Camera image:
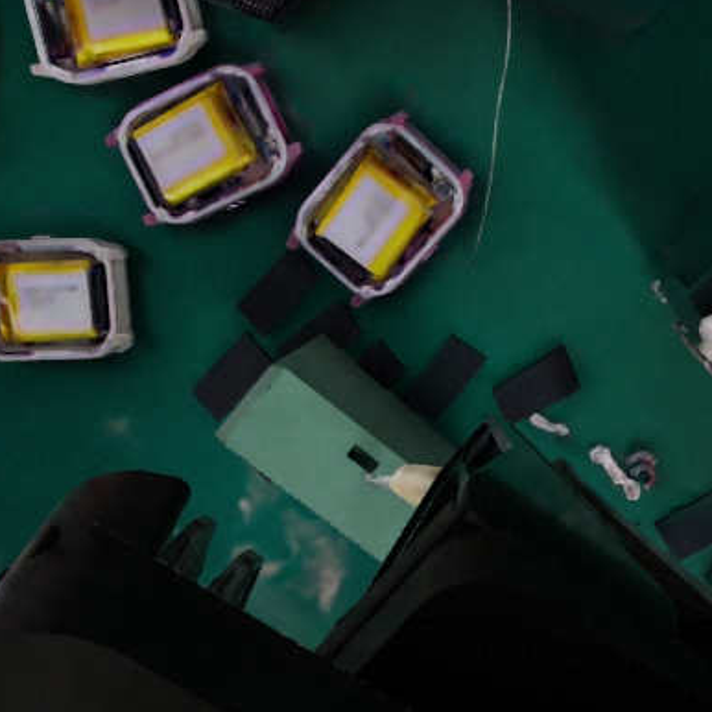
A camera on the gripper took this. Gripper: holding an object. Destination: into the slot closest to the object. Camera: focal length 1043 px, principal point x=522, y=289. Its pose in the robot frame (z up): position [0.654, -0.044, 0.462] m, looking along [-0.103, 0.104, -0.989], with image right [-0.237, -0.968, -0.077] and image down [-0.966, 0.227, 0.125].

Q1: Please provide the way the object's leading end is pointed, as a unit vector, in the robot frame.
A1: [-0.13, 0.47, -0.87]
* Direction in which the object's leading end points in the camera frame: [-0.36, 0.13, 0.92]

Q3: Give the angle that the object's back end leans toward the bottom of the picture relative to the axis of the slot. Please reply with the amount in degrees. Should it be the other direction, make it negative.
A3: -3.4

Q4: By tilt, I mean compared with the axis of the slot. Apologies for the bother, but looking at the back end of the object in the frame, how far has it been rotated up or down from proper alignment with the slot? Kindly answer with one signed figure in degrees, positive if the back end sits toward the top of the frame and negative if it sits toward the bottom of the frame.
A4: +3.4°
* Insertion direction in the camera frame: [-0.32, 0.07, 0.94]
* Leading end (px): x=369, y=479

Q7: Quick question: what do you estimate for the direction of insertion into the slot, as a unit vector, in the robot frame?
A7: [-0.09, 0.43, -0.90]

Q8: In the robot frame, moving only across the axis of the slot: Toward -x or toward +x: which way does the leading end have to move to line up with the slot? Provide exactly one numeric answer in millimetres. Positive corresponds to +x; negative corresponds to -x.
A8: 4.5
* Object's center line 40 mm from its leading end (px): x=418, y=488

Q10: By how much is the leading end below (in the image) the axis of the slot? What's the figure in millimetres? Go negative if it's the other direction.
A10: 4.3

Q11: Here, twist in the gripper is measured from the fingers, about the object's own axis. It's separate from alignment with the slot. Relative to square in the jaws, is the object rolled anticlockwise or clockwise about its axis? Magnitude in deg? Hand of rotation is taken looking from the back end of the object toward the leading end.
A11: Clockwise, 1.8°
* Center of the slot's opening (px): x=363, y=459

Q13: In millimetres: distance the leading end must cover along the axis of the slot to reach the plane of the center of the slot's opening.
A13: Can't tell exactly from nearly end-on: about 0 to 7 mm. A side view would settle it.

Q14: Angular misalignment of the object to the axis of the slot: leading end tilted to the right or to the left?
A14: Left

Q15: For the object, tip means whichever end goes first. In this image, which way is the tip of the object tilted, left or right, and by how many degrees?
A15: Left, 2.1 degrees
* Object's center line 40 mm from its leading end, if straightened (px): x=410, y=502
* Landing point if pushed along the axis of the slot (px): x=368, y=478
